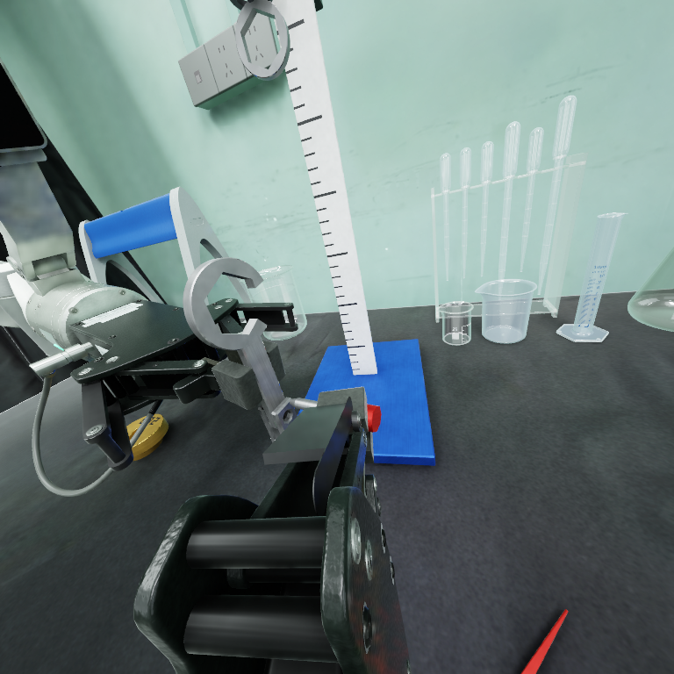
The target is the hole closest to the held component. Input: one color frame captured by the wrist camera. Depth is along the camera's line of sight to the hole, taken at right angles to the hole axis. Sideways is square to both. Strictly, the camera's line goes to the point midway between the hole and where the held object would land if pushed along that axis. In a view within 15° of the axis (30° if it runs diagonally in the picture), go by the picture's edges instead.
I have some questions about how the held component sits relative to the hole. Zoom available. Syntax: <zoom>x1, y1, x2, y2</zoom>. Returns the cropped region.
<zoom>250, 340, 350, 440</zoom>
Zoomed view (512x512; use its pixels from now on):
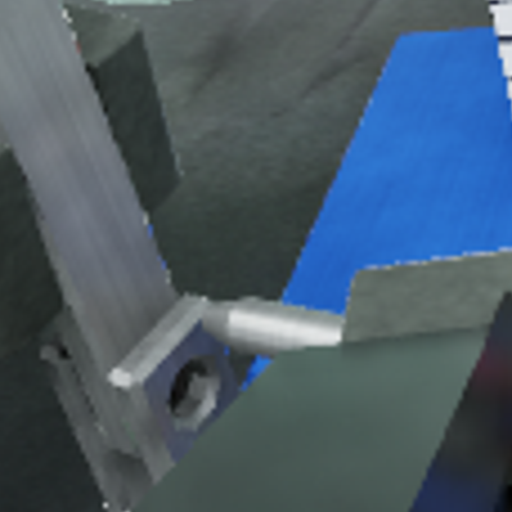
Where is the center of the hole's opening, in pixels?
x=194, y=391
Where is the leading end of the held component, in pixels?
x=208, y=317
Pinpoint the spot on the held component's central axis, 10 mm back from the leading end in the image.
x=295, y=334
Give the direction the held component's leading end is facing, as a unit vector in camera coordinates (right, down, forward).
[-0.86, -0.03, 0.50]
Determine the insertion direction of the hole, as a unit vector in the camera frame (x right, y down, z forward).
[-0.85, -0.10, 0.52]
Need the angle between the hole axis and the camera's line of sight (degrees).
52
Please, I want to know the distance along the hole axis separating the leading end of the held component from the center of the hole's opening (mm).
2.0
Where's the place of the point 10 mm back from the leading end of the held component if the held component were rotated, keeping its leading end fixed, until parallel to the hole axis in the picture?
x=292, y=342
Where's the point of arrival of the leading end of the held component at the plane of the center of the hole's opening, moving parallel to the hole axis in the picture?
x=193, y=312
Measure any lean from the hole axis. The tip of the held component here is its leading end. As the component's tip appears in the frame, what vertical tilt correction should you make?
Tip tilted up
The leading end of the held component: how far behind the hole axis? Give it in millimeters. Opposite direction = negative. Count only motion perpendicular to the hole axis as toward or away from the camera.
-4.1
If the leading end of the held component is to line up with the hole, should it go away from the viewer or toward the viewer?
away
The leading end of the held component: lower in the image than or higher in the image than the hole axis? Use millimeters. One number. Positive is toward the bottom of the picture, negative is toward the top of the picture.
-6.7
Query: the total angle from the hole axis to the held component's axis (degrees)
4
